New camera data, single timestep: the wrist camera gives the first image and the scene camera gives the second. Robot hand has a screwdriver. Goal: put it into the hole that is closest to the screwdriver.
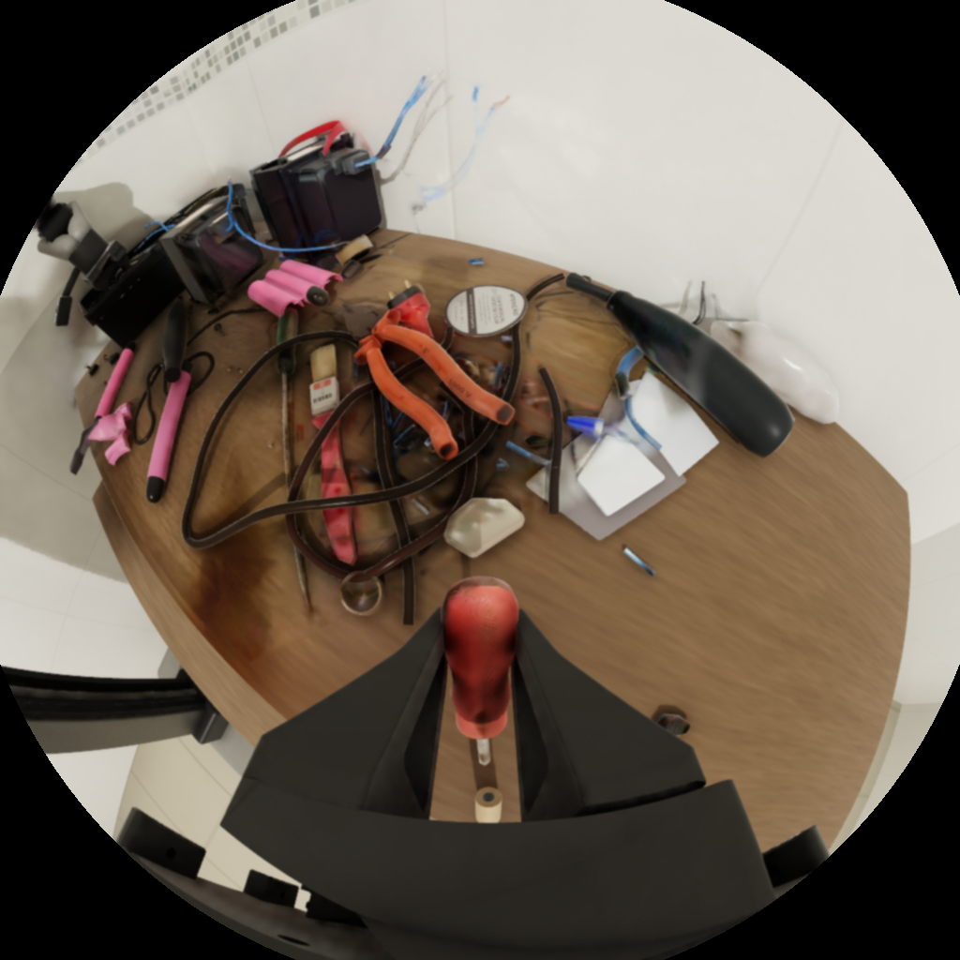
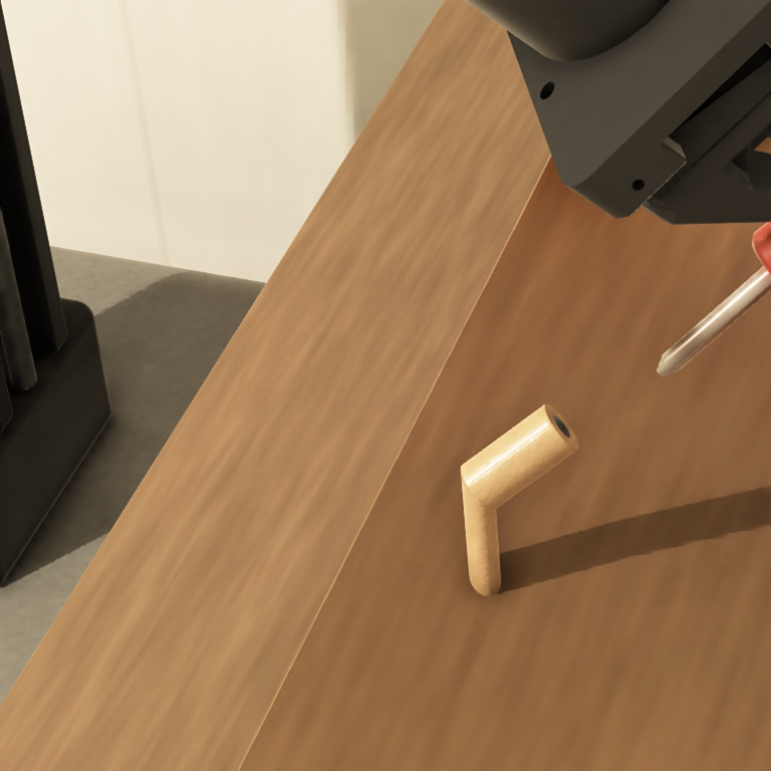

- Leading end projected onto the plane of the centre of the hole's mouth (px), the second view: [574, 434]
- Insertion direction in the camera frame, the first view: [0.01, 0.98, 0.19]
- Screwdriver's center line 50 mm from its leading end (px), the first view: [483, 696]
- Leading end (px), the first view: [484, 763]
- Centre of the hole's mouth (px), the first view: [488, 797]
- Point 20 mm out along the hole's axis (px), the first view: [488, 777]
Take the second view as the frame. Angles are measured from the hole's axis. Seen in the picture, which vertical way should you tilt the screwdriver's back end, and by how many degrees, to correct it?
Down, 3°
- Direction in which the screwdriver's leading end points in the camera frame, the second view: [-0.72, 0.62, 0.33]
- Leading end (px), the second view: [658, 372]
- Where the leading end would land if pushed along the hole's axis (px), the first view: [484, 788]
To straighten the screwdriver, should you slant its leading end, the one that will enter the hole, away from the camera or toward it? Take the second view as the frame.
toward
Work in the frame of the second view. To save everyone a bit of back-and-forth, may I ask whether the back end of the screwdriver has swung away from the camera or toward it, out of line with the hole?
Toward
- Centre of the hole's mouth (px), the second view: [561, 426]
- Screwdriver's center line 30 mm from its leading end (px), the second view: [761, 287]
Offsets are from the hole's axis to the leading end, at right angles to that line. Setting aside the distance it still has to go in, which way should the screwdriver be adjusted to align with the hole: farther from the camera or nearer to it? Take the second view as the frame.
Nearer
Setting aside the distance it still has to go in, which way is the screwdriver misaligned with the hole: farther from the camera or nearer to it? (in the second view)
Farther
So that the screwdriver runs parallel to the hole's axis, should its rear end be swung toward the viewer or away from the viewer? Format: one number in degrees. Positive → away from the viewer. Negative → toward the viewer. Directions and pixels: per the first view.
4
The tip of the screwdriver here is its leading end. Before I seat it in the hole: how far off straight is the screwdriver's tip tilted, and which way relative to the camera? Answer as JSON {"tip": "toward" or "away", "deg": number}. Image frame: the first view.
{"tip": "away", "deg": 4}
